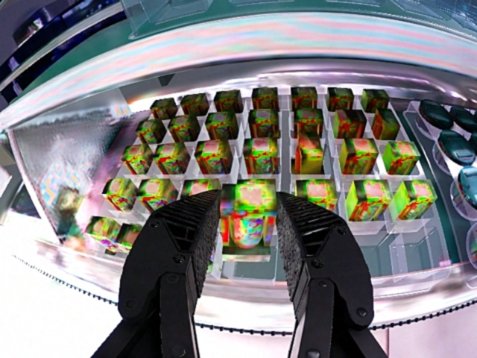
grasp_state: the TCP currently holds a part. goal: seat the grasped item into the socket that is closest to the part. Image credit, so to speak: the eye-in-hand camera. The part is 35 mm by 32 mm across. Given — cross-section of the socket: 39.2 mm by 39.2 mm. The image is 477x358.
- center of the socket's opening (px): (251, 253)
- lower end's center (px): (245, 244)
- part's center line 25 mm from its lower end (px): (246, 224)
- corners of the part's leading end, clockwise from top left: (229, 227), (261, 227), (263, 262), (227, 261)
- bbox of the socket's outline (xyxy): [221, 228, 278, 280]
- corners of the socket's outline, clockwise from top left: (229, 228), (278, 230), (275, 280), (221, 275)
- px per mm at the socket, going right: 1.3
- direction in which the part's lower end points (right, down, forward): [-0.01, 0.75, 0.66]
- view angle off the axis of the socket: 20°
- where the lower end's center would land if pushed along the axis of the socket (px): (246, 247)
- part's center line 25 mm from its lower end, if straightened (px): (240, 230)
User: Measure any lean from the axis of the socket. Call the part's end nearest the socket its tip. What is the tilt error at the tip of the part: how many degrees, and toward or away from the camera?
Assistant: 7° toward the camera
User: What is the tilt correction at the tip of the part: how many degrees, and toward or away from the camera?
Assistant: 7° away from the camera
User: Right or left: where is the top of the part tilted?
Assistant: right
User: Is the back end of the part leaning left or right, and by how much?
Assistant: Right, 13°
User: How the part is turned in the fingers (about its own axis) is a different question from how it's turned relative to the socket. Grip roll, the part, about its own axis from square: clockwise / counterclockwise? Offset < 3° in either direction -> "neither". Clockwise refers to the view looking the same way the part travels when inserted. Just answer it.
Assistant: neither
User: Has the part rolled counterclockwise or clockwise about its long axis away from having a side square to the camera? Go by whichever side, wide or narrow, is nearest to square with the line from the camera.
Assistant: counterclockwise
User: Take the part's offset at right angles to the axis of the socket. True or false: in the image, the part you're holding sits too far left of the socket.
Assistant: True
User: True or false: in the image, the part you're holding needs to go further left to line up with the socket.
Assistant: False
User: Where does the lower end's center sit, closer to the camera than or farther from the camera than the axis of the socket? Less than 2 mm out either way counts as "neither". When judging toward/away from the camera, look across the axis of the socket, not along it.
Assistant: farther
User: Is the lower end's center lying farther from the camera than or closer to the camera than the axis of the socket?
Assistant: farther
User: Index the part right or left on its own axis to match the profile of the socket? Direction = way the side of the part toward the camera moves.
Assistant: left
